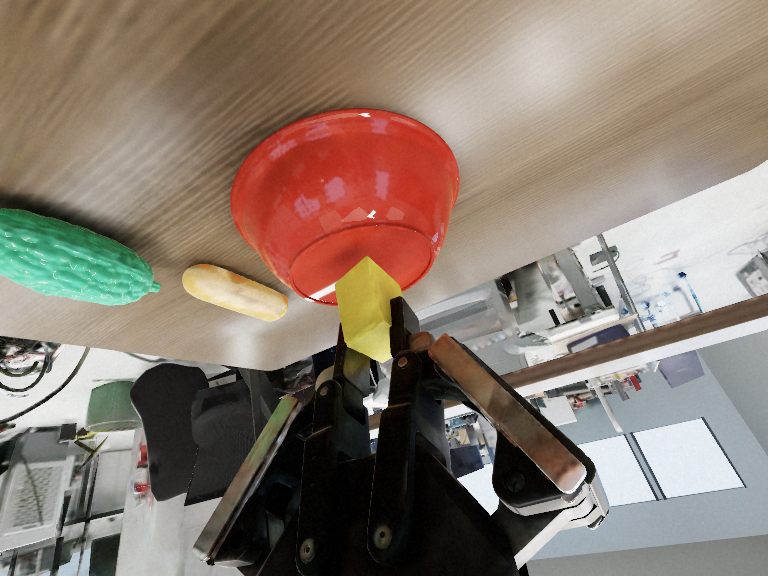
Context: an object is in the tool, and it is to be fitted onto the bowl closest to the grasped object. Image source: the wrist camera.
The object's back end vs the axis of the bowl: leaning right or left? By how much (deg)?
Right, 1 deg
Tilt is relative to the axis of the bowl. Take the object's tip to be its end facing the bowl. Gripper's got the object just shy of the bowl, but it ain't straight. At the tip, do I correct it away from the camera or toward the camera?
Toward
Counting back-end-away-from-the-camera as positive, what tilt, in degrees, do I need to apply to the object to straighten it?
4 degrees
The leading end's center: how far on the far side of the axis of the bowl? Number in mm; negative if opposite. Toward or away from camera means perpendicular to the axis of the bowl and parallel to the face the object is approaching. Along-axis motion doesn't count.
-21
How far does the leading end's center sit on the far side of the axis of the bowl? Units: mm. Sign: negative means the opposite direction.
-21
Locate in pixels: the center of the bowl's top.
(363, 271)
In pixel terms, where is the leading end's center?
(368, 284)
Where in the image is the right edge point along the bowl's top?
(430, 256)
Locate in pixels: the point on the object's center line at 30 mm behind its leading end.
(379, 331)
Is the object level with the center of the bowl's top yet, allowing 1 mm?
No
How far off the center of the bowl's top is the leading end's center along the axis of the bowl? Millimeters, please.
22 mm
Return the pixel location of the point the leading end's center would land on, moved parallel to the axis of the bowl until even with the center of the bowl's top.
(361, 253)
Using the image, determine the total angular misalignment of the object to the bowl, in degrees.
4 deg
